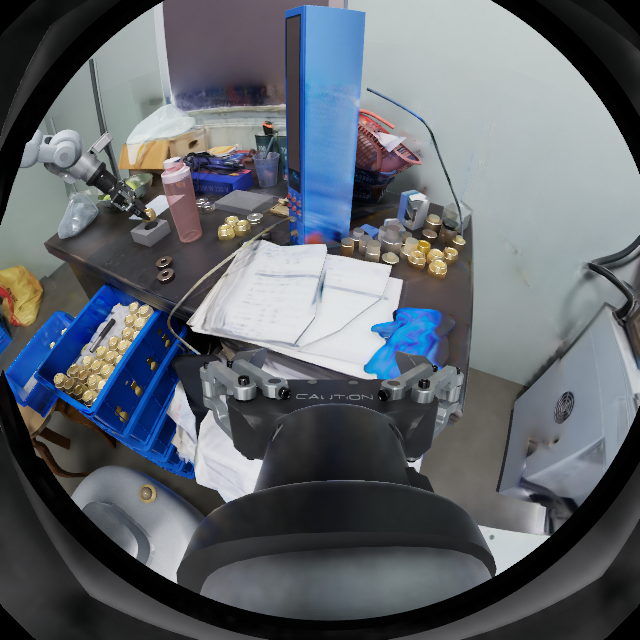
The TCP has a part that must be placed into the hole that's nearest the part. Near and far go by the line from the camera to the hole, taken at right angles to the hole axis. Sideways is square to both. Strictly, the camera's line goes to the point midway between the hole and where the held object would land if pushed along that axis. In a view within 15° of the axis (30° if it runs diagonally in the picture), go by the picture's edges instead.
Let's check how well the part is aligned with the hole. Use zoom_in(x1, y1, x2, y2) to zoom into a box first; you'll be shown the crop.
zoom_in(110, 160, 210, 260)
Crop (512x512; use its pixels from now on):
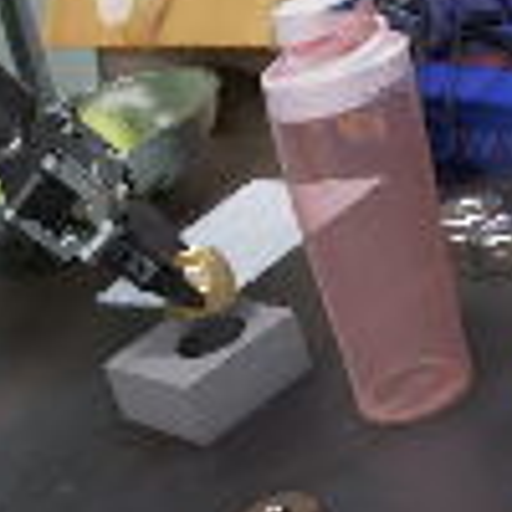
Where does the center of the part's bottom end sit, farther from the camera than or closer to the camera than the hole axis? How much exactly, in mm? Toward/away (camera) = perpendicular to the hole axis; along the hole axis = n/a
Unclear from this view: probably between 1.0 mm closer and 28.0 mm farther. I'd look again from closer, or from another side.
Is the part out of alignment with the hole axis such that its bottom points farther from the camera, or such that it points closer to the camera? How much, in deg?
0°
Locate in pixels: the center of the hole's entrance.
[211, 337]
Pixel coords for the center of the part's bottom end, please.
[202, 303]
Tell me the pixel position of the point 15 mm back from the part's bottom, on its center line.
[196, 278]
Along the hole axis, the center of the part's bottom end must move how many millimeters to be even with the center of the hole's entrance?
Hard to tell from this far: about 0 to 53 mm. A closer look would help.
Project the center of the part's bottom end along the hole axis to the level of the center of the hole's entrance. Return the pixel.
[212, 334]
